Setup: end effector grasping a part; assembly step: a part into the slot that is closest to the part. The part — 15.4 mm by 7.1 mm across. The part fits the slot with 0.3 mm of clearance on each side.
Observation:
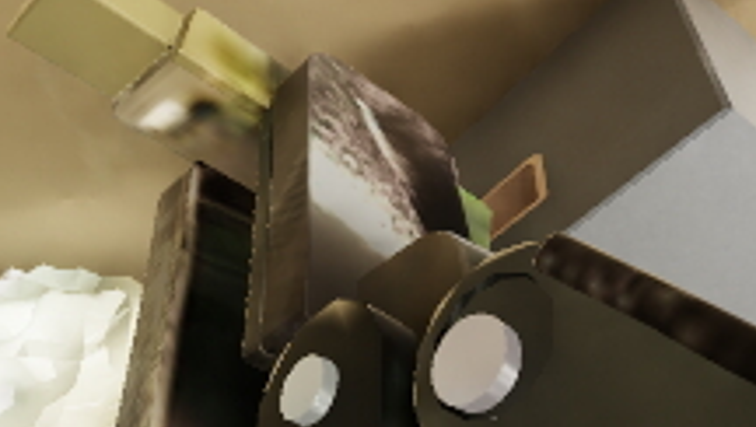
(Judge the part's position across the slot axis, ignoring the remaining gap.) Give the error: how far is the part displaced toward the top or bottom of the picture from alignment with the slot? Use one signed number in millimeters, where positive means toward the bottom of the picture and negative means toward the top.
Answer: +6.9 mm
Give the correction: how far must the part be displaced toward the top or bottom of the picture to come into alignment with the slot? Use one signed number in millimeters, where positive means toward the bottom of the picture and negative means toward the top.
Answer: -6.9 mm
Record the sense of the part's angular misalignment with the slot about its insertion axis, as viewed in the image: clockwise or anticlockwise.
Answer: clockwise
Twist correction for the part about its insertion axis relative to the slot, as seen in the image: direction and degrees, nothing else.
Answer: counterclockwise 13°
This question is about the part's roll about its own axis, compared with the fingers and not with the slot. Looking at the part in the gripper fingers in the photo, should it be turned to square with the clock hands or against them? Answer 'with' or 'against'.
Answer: against
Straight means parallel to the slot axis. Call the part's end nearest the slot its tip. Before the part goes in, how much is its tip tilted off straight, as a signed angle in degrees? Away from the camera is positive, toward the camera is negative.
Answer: +7°
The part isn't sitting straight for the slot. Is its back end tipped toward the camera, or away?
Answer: Toward
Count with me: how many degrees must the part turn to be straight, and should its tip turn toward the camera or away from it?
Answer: 7 degrees, toward the camera.
